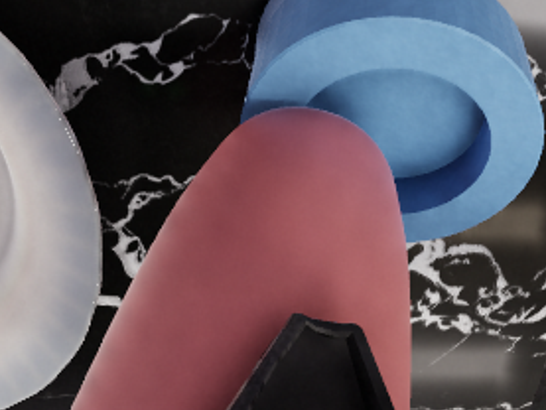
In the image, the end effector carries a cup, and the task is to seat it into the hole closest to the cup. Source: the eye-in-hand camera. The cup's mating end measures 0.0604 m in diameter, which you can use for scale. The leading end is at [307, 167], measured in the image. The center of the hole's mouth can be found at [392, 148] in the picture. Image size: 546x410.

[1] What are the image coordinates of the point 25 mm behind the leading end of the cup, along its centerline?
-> [293, 226]
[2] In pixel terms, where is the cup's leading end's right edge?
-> [387, 176]
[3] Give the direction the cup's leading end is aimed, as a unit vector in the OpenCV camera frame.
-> [0.18, -0.70, 0.69]
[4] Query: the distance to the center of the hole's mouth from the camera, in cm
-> 20.8 cm
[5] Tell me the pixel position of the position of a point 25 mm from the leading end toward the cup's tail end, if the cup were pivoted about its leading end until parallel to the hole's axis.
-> [299, 228]
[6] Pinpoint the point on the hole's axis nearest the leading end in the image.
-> [392, 153]
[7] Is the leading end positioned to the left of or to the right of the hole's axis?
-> Left
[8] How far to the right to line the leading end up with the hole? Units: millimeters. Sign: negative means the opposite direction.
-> 25.9
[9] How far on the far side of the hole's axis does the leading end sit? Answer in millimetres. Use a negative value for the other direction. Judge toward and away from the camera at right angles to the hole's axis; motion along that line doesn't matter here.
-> 8.4
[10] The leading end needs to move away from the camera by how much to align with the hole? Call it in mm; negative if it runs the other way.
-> -8.4
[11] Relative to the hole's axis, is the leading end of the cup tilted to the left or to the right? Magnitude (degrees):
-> 5° right
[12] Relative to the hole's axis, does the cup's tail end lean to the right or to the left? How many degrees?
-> 5° left
